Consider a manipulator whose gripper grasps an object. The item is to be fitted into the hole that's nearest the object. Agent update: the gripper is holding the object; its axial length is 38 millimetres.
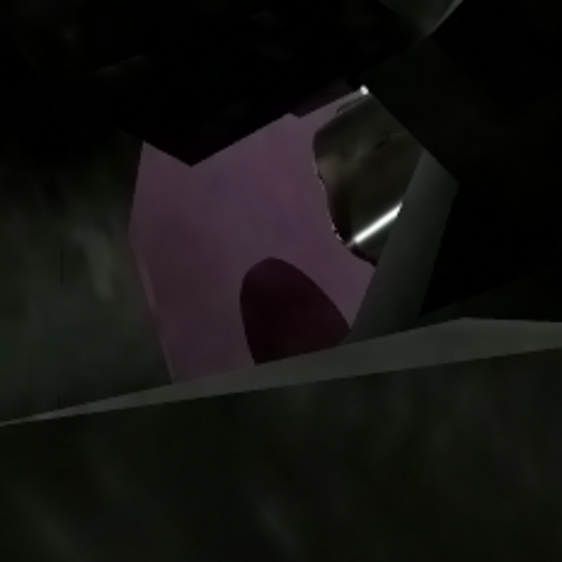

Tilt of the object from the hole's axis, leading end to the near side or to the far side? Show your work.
Leading end at (371, 197)
10 mm back along its center line: (479, 144)
If it were straight, that would be at (478, 132)
The difference has a component of 4.9 px to the near side
At about 4.39 px/mm, that's 4.9 / 4.39 = 1.1 mm
Its back end leans asin(1.1 / 10) = 6° that way, so its leading end points to the far side
Answer: Far side
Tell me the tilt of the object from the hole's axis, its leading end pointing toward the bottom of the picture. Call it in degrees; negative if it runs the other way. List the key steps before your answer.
Leading end at (371, 197)
10 mm back along its center line: (479, 144)
If it were straight, that would be at (478, 132)
The difference has a component of 11.1 px toward the bottom of the picture
At about 13.64 px/mm, that's 11.1 / 13.64 = 0.8 mm
Its back end leans asin(0.8 / 10) = 5° that way, so its leading end points toward the top of the picture
Answer: -5
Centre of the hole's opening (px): (310, 355)
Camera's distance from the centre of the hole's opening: 16.4 cm
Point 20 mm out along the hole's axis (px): (524, 230)
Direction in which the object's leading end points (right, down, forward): [-0.80, 0.46, 0.40]
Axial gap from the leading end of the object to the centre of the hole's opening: 10.7 mm
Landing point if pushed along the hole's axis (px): (261, 265)
